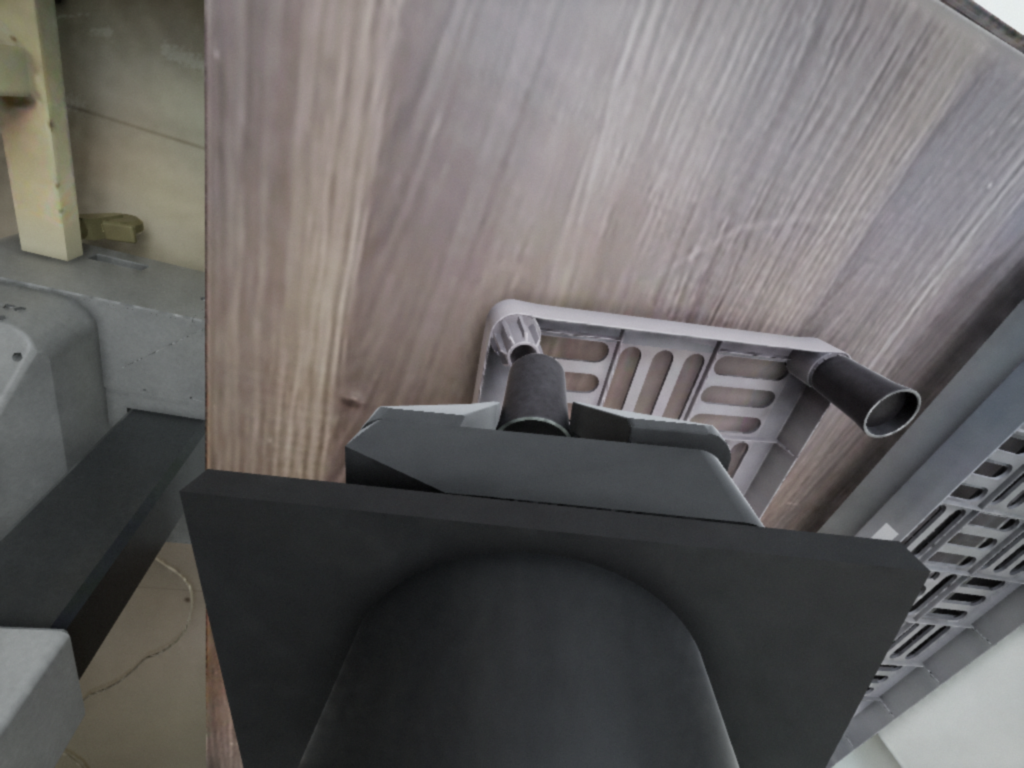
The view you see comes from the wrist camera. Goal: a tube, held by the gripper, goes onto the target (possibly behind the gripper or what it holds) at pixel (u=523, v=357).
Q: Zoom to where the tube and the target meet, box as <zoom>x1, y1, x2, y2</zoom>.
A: <zoom>480, 320, 630, 470</zoom>
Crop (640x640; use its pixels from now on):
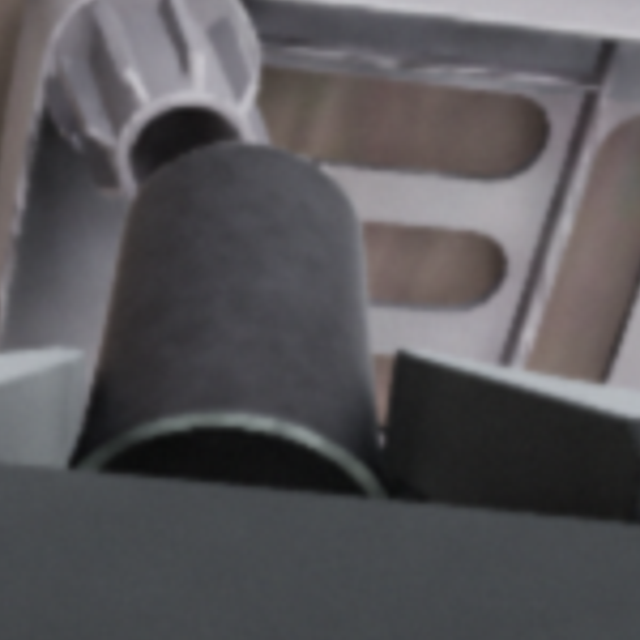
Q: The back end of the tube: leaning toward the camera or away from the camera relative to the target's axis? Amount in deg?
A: 4° away
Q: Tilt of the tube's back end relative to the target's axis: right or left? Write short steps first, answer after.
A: Leading end at (243, 232)
30 mm back along its center line: (230, 453)
If it were straight, that would be at (313, 410)
The difference has a component of 93.3 px left
At about 12.11 px/mm, that's 93.3 / 12.11 = 7.7 mm
Its back end leans asin(7.7 / 30) = 15° that way, so its leading end points right
Answer: left
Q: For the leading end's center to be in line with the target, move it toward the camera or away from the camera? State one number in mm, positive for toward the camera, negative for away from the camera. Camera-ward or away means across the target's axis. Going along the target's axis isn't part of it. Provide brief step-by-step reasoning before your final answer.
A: Leading end at (243, 232), target at (187, 160)
Gap along the axis ≈ 10.9 mm
Pushed straight on, it lands at (222, 178)
Its miss has a component of 29.9 px away from the camera
Scale that way ≈ 8.77 px/mm
Offset = 29.9 / 8.77 = 3.4 mm
Answer: 3.4
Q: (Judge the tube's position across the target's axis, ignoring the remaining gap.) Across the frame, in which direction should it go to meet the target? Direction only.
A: left
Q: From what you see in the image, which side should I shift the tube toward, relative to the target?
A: The left
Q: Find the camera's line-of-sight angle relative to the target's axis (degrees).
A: 29
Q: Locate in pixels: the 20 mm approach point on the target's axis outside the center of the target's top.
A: (223, 261)
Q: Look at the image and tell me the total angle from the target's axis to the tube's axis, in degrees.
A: 15
